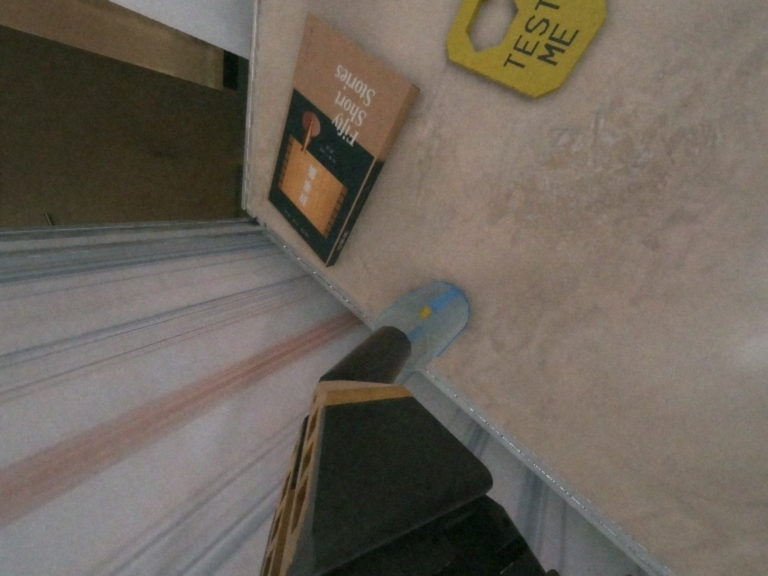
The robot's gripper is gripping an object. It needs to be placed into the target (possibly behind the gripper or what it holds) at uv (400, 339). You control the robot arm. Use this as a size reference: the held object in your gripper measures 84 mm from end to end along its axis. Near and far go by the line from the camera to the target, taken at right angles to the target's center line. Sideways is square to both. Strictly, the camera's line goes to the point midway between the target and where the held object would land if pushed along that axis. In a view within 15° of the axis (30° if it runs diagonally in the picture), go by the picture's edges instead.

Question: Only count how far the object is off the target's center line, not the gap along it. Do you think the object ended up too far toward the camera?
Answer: No

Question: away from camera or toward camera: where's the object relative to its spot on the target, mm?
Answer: away from camera, 6.8 mm

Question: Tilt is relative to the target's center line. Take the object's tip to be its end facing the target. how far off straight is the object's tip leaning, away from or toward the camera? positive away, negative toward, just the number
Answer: +14°

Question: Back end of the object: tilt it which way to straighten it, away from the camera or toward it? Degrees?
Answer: Away from the camera, 14°

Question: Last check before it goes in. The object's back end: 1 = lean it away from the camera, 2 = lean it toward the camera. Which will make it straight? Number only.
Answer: 1
